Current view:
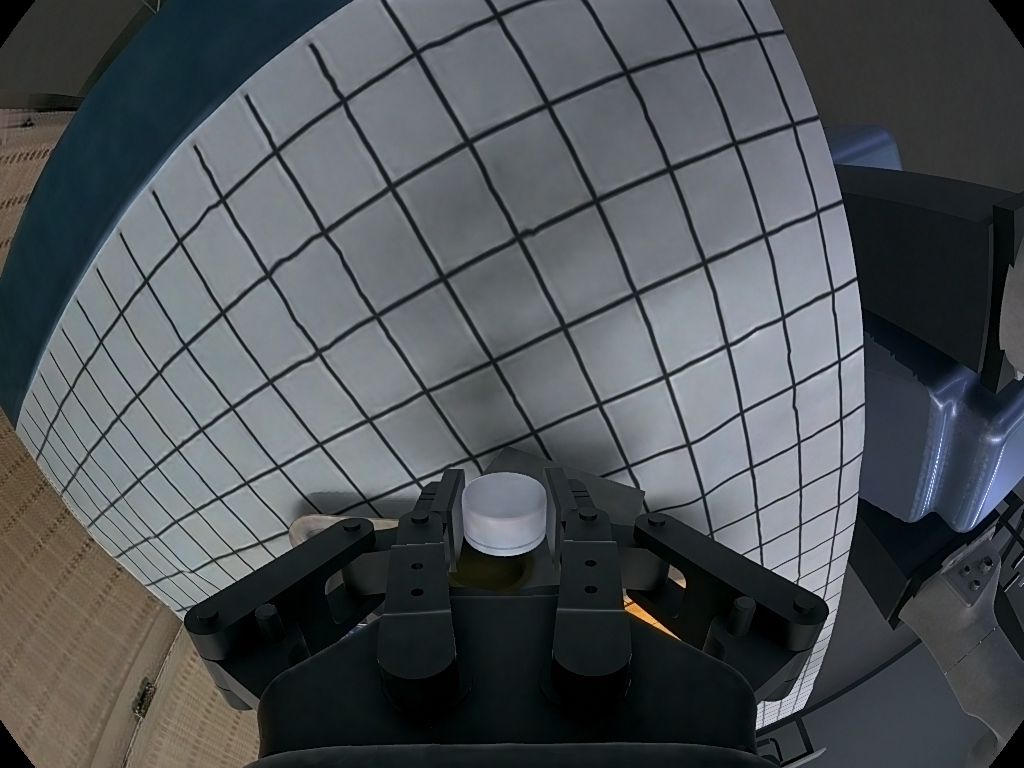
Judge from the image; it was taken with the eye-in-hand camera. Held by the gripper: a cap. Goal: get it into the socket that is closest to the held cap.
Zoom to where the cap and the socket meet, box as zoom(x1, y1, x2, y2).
zoom(410, 450, 600, 640)
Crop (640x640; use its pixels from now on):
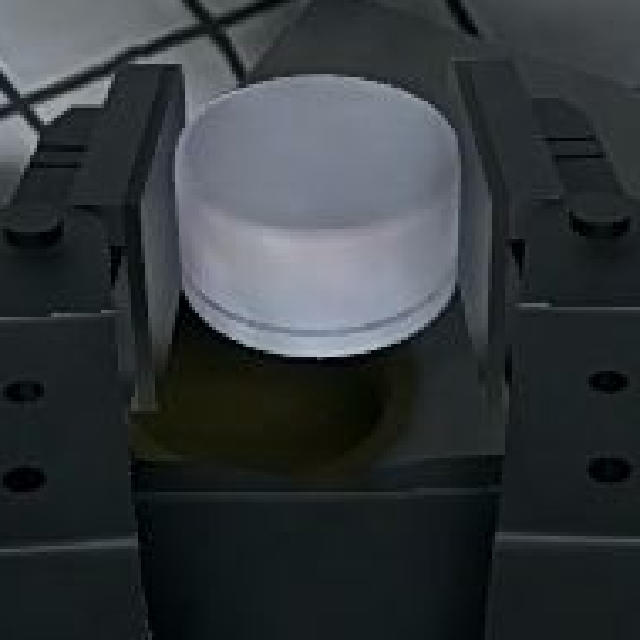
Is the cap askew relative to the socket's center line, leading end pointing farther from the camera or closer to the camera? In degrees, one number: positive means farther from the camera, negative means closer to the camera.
-8
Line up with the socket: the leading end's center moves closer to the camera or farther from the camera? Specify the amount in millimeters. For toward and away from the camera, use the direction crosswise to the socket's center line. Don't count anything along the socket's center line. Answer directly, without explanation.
closer, 2.1 mm
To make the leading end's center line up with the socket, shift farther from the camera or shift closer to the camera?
closer
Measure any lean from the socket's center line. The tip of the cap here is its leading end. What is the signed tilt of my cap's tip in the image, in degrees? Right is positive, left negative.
7°
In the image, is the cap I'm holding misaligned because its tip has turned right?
Yes
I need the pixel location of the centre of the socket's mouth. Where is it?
[252, 363]
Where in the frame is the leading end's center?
[319, 267]
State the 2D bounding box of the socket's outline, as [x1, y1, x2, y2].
[111, 262, 393, 476]
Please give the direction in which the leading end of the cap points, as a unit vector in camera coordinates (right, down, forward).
[0.01, 0.95, 0.32]
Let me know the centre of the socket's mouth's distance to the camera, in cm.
17.0 cm
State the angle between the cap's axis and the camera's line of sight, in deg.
52°
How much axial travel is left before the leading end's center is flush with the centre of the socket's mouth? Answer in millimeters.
15.6 mm
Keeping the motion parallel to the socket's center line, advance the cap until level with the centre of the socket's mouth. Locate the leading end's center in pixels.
[306, 355]
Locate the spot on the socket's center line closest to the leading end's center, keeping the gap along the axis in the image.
[261, 274]
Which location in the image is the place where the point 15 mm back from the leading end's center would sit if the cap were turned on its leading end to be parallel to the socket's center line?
[332, 169]
